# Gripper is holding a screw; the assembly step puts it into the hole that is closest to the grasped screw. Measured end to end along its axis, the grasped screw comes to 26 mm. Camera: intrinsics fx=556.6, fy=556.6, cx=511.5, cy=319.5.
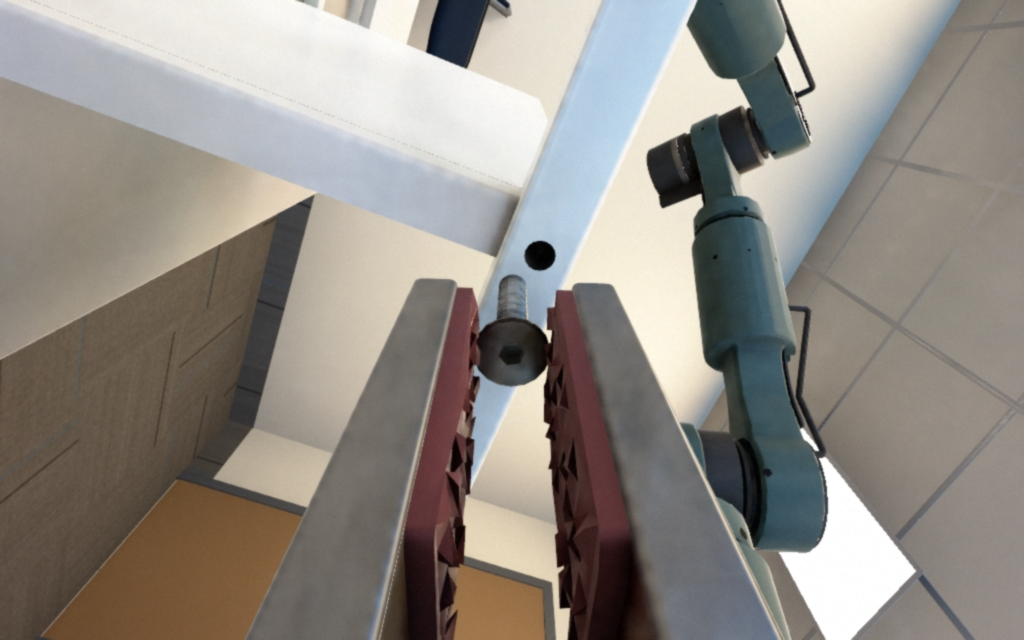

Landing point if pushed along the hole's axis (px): [514, 255]
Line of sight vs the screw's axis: 20.6 deg
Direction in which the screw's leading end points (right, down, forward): [0.01, -0.41, 0.91]
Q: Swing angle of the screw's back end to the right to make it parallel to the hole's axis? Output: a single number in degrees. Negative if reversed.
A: -1.0
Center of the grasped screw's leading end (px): [512, 286]
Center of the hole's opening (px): [539, 255]
